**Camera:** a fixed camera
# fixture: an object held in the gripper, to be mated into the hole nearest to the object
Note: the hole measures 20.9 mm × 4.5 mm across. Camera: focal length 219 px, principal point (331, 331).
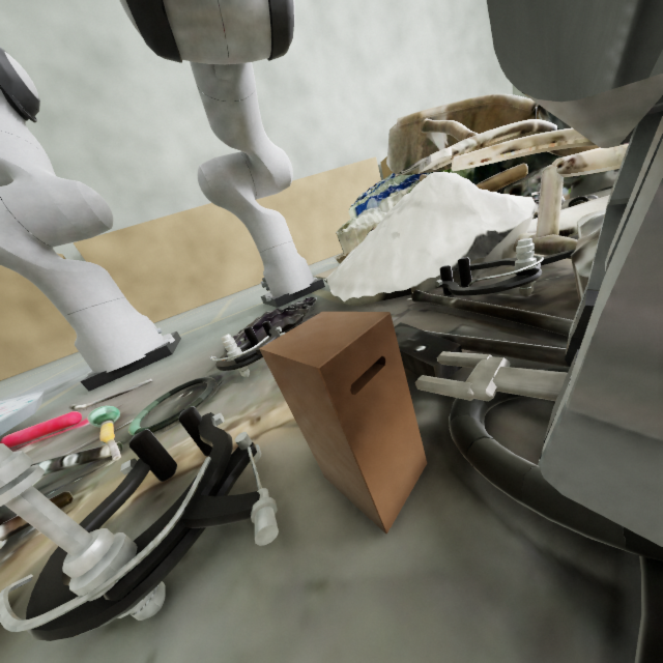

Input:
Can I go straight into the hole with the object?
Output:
Not yet. Swing the object's tail end 4 degrees down in the image and 4 degrees away from the camera, pivoting on its leading end. Twist it 3 degrees counterclockwise, as seen from its tail end. Shift the object 0.65 cm down in the image and 0.66 cm towards the camera. Then push it straight in.
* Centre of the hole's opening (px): (369, 374)
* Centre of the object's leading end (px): (428, 369)
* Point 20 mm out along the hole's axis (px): (421, 389)
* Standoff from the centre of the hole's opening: 1.79 cm
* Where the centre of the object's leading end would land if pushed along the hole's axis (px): (383, 359)
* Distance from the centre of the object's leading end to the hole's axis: 0.92 cm
